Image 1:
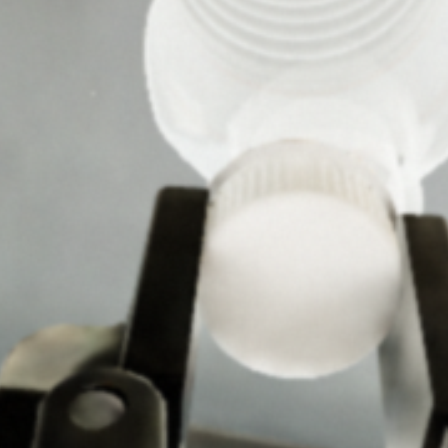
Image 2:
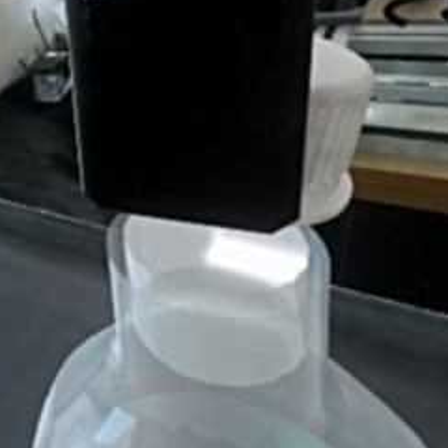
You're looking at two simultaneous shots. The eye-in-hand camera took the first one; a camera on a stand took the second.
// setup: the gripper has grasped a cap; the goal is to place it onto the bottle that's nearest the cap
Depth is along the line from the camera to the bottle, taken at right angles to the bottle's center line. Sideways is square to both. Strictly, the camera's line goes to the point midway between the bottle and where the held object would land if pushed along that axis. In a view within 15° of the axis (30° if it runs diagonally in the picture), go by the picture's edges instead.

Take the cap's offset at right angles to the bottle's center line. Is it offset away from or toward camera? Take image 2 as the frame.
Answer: Away
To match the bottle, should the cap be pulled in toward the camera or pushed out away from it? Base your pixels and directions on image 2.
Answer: Pulled in
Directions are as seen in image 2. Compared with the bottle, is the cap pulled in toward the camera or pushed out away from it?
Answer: Pushed out
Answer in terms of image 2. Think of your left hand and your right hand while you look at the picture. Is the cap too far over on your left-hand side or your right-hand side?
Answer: It's too far over on the right-hand side.
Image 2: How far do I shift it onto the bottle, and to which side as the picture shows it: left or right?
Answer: 2.3 mm to the left
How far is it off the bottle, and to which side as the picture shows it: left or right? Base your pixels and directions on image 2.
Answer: 2.3 mm to the right
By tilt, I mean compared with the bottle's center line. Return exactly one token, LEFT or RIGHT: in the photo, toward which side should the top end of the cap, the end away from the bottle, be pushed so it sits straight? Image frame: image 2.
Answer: LEFT
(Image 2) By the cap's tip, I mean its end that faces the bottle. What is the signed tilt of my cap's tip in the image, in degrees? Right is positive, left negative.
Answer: -11°
